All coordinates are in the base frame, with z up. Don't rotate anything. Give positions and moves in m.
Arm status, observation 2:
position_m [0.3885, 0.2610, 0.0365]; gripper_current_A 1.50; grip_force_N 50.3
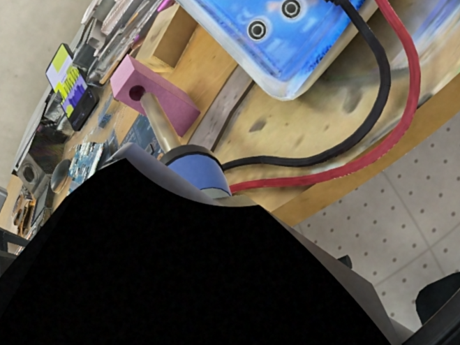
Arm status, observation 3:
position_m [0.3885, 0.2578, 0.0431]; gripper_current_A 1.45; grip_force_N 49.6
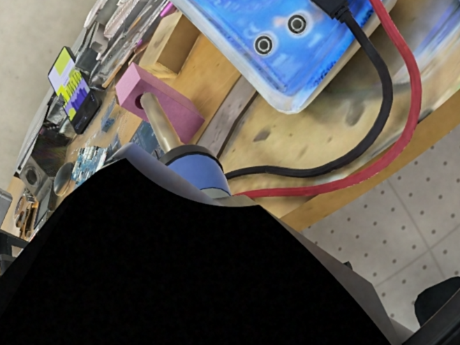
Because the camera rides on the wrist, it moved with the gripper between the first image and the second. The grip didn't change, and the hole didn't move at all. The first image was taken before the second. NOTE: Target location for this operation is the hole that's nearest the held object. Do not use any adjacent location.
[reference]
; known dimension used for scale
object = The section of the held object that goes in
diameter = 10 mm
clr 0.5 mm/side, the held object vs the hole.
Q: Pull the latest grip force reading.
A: 49.6 N
